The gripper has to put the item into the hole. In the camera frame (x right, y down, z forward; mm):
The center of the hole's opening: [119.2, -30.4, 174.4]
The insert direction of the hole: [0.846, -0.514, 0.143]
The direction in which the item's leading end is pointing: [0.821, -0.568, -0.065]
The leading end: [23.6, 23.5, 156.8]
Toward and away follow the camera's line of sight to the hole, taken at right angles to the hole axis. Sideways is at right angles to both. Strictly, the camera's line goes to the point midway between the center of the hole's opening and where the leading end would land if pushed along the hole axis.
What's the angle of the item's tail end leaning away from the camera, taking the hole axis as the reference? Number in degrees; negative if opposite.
12
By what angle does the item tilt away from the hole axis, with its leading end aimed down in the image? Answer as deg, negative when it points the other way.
-1
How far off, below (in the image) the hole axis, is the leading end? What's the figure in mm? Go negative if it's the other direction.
-3
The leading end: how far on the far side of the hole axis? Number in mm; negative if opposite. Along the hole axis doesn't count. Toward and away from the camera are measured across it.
-2
